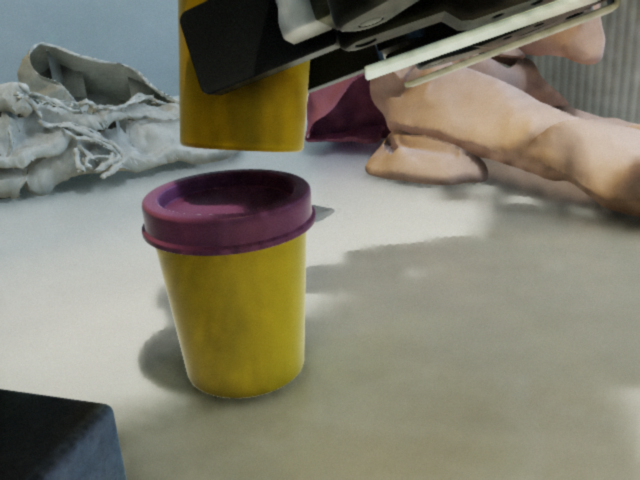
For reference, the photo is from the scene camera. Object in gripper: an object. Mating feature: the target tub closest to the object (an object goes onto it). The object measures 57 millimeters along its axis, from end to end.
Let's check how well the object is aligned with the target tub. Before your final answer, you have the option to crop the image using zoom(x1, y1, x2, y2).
zoom(60, 20, 380, 340)
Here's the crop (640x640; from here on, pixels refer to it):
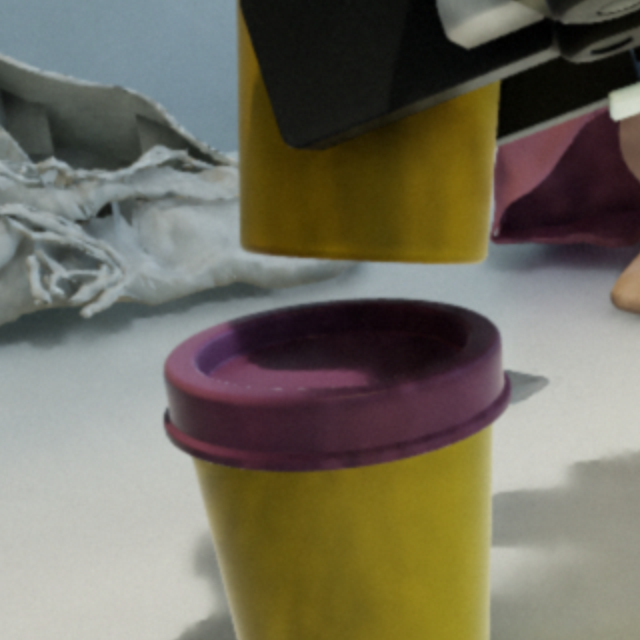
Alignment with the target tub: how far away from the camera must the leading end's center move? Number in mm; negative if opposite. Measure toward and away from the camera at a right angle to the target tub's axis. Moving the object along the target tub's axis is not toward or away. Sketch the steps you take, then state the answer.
Leading end at (364, 258), target tub at (333, 341)
Gap along the axis ≈ 8.3 mm
Pushed straight on, it lands at (370, 312)
Its miss has a component of 25.5 px away from the camera
Scale that way ≈ 1.92 px/mm
Offset = 25.5 / 1.92 = 13.3 mm
Answer: -13.3
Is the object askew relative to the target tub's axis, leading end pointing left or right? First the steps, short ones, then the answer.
Leading end at (364, 258)
10 mm back along its center line: (366, 189)
If it were straight, that would be at (357, 190)
The difference has a component of 9.3 px right
At about 6.91 px/mm, that's 9.3 / 6.91 = 1.3 mm
Its top leans asin(1.3 / 10) = 7° that way, so its leading end points left
Answer: left
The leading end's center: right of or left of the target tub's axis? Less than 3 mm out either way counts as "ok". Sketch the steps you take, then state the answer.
Leading end at (364, 258), target tub at (333, 341)
Gap along the axis ≈ 8.3 mm
Pushed straight on, it lands at (370, 312)
Its miss has a component of 39.3 px right
Scale that way ≈ 6.95 px/mm
Offset = 39.3 / 6.95 = 5.7 mm
Answer: right
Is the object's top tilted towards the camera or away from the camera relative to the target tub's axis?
away
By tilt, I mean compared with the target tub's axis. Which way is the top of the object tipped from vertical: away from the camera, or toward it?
away
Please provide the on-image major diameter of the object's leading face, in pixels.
247 px
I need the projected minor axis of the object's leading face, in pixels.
7 px
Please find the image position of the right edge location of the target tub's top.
(500, 325)
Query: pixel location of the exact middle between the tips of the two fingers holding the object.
(341, 92)
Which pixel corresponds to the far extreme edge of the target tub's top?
(331, 298)
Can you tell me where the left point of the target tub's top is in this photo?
(161, 358)
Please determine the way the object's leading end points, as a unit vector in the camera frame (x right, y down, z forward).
[-0.05, 0.99, 0.16]
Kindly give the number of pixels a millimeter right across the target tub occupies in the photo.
7.2
